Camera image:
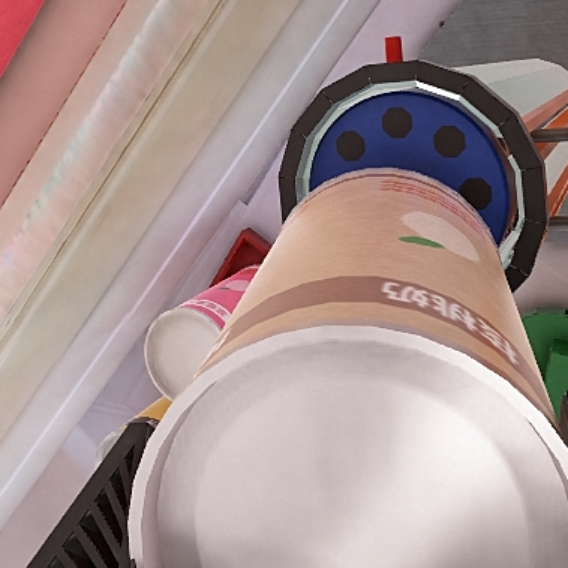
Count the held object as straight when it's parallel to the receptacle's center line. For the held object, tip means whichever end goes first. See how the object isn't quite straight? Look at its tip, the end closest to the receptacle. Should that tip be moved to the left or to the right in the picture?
Right
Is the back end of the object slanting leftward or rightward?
It slants rightward.
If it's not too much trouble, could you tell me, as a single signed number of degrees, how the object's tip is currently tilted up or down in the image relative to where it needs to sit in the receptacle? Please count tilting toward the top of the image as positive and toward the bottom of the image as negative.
+2°
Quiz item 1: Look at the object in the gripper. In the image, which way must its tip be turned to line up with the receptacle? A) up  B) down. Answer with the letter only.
B
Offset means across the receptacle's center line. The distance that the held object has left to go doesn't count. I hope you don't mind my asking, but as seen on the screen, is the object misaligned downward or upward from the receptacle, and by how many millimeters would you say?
Downward, 18.5 mm
